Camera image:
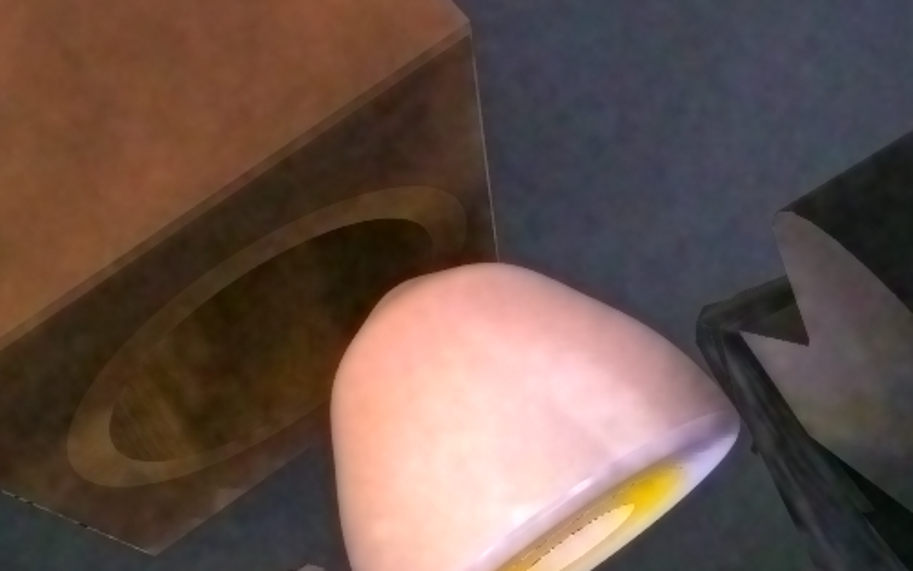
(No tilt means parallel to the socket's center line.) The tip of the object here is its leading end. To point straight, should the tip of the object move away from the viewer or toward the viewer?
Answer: toward
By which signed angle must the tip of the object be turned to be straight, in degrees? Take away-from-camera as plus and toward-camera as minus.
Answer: -2°
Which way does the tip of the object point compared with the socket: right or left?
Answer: Right
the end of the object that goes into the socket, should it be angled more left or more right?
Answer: left
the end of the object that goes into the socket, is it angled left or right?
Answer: right
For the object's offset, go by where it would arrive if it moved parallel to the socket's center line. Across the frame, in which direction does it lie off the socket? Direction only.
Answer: right
